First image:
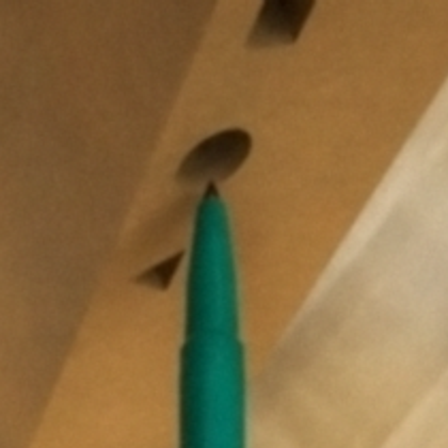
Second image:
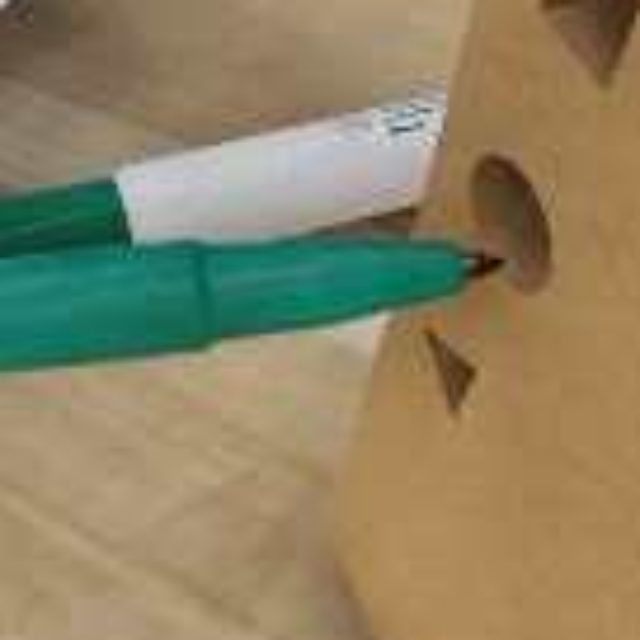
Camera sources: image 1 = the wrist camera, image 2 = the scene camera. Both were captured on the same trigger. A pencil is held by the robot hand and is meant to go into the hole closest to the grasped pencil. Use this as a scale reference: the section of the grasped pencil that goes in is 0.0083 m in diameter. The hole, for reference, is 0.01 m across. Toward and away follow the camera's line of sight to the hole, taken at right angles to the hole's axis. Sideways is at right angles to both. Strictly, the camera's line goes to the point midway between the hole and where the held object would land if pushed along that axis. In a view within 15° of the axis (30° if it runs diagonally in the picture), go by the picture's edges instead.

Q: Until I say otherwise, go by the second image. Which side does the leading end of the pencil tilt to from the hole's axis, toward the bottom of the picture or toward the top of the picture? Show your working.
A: Leading end at [503, 263]
30 mm back along its center line: [83, 308]
If it were straight, that would be at [103, 406]
The difference has a component of 103.0 px toward the top of the picture
At about 14.83 px/mm, that's 103.0 / 14.83 = 6.9 mm
Its tail end leans asin(6.9 / 30) = 13° that way, so its leading end points toward the bottom of the picture
Answer: down

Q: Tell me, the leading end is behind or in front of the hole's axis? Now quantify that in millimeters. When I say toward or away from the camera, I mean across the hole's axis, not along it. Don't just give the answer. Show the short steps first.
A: The second image: leading end at [503, 263], hole at [509, 224]
The first image: leading end at [211, 181], hole at [213, 161]
Let g be the gap along the axis, d the offset away from the second image's camera, and s the offset downward in the second image
s ≈ 2.3 mm
In the second image it looks 1.3 mm out along the axis: 0.87 g + 0.49 d - 0.01 s = 1.3
In the first image it looks -1.1 mm across the axis (right is positive): -0.91 d + 0.42 s = -1.1
Solving: g = 0.2 mm, d = 2.3 mm
Answer: 2.3 mm behind

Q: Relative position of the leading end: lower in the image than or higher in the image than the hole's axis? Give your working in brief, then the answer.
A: Leading end at [503, 263], hole at [509, 224]
Gap along the axis ≈ 0.2 mm
Pushed straight in, it lands at [505, 262]
Its miss has a component of 33.9 px toward the bottom of the picture
Scale that way ≈ 14.45 px/mm
Offset = 33.9 / 14.45 = 2.3 mm
Answer: lower

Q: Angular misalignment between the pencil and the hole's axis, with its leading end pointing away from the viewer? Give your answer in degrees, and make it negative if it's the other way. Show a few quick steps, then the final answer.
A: If it were straight, the pencil would be seen about 62° from end-on
It's seen about 79° from end-on
Its tail end leans 79 - 62 = 17° away from the viewer, so its leading end points toward the viewer
Answer: -17

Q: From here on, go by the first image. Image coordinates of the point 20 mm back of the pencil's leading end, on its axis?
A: [211, 338]

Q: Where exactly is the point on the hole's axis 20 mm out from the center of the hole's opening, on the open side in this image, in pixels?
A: [275, 305]

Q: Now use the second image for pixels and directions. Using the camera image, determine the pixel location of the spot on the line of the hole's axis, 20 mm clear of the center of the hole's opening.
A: [247, 317]

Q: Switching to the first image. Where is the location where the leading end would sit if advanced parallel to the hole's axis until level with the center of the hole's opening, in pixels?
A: [210, 179]

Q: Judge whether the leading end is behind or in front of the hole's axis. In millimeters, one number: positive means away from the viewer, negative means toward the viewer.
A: +3.1

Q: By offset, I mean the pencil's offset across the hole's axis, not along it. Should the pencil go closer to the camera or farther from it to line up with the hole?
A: Closer

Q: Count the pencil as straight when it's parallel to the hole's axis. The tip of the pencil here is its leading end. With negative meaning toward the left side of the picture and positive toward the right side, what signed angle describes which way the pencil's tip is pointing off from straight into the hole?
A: +21°

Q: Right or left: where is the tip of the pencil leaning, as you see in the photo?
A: right
